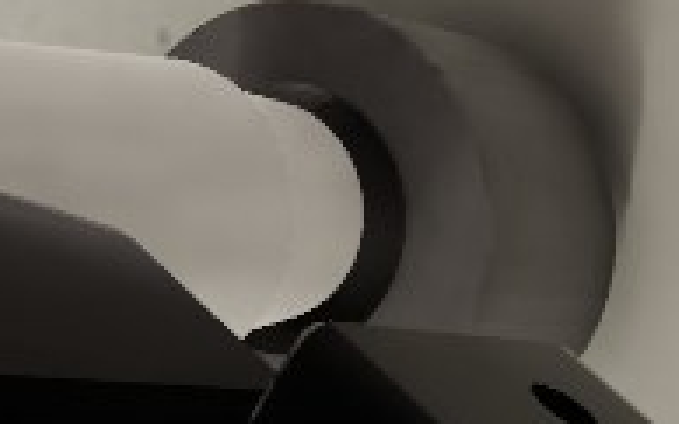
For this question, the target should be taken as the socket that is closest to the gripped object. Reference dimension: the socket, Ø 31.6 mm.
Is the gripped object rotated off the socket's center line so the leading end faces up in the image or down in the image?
up
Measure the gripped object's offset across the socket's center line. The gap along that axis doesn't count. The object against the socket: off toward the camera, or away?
toward the camera
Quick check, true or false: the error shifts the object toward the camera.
True
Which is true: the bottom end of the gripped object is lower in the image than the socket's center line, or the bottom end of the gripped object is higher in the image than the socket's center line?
higher
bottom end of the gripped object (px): (270, 209)
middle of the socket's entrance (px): (283, 217)
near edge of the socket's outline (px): (405, 229)
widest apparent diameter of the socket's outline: 273 px
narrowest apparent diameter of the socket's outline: 236 px
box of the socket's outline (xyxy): [168, 82, 406, 355]
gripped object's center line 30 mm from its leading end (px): (123, 211)
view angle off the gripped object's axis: 29°
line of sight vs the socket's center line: 29°
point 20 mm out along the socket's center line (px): (194, 209)
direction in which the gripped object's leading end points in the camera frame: [0.60, 0.13, 0.79]
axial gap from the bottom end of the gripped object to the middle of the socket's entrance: 13.5 mm
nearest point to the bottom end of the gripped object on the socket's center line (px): (224, 211)
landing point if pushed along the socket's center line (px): (327, 215)
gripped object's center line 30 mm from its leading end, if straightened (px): (123, 194)
